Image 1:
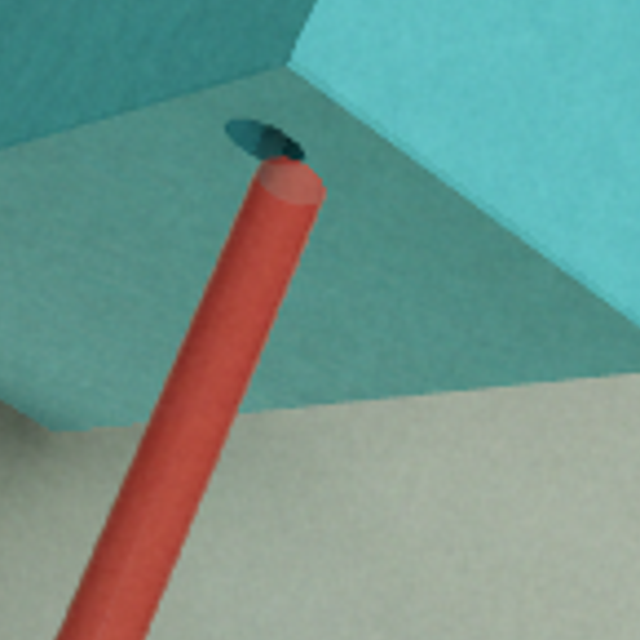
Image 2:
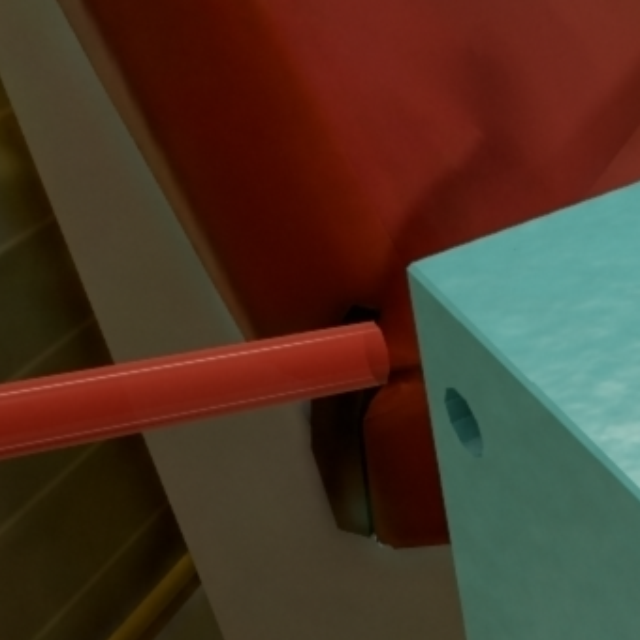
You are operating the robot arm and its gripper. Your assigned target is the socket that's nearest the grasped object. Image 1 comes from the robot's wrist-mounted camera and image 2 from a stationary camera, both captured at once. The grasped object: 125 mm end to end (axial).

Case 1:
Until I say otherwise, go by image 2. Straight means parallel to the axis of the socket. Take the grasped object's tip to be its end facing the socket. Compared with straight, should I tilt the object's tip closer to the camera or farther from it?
Closer to the camera.
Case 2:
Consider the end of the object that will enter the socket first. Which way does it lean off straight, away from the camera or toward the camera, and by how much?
Away from the camera, 4°
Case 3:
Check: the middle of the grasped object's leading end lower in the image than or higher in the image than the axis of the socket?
Higher
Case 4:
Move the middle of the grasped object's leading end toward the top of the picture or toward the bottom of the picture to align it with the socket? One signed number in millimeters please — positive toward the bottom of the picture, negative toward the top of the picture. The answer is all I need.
8.3
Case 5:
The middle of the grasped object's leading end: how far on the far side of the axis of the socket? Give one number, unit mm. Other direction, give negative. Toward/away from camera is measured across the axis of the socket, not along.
-5.2
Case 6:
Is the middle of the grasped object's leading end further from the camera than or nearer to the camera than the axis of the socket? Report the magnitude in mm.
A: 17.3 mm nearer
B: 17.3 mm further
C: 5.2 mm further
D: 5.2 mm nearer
D
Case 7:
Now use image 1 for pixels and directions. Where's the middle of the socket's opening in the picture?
[264, 142]
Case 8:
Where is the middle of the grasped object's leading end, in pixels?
[290, 181]
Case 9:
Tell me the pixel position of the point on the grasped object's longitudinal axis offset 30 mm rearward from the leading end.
[147, 524]
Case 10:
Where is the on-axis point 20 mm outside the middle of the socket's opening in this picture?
[163, 367]
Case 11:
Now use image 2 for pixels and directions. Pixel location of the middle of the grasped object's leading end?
[376, 353]
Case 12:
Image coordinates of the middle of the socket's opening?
[463, 422]
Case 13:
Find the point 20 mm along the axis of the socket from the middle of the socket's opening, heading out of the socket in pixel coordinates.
[240, 517]
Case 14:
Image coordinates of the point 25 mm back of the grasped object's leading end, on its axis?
[41, 414]
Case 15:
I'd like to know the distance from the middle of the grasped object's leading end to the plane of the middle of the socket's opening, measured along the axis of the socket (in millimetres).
6.0 mm
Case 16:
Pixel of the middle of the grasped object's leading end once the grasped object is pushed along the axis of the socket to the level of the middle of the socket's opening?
[442, 327]
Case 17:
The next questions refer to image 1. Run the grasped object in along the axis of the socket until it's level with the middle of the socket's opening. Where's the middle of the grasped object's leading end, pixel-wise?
[321, 113]
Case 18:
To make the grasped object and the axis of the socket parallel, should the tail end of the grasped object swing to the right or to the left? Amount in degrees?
Left, 1°
